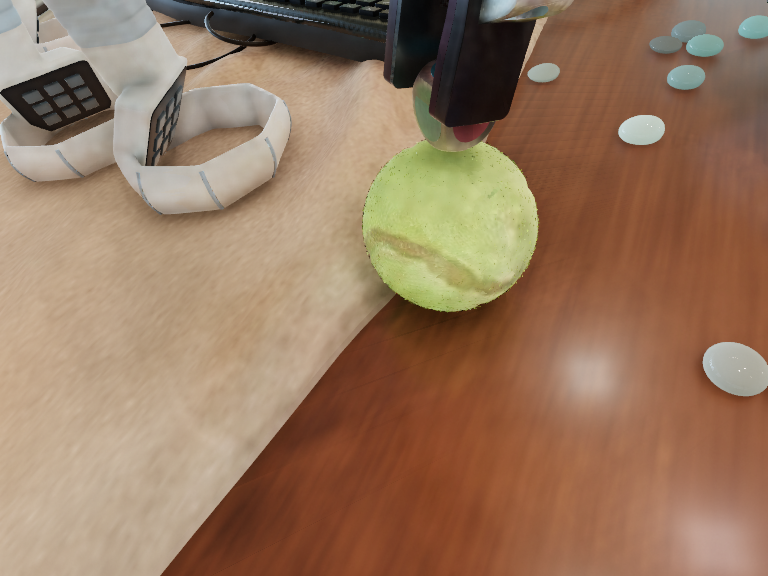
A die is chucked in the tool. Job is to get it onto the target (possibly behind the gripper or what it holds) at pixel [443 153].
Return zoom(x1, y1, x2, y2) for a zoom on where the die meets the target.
zoom(400, 90, 520, 210)
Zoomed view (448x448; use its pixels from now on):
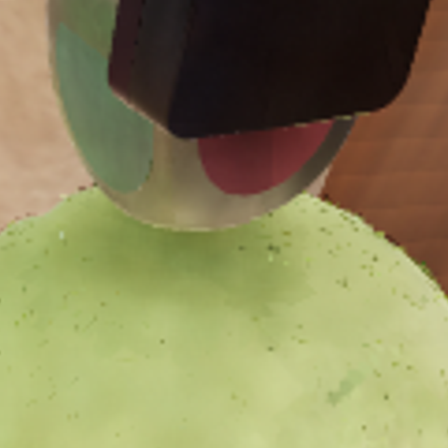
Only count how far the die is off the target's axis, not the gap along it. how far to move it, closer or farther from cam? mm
closer, 1.7 mm
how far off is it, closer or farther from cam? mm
farther, 1.7 mm
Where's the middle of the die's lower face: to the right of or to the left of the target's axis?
Right
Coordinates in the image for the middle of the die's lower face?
(199, 161)
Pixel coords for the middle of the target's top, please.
(162, 237)
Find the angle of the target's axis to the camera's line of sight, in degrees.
55
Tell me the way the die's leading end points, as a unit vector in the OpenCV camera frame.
[0.15, 0.61, 0.78]
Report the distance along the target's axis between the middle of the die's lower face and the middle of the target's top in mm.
5.9 mm
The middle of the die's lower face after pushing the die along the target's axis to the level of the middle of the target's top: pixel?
(200, 223)
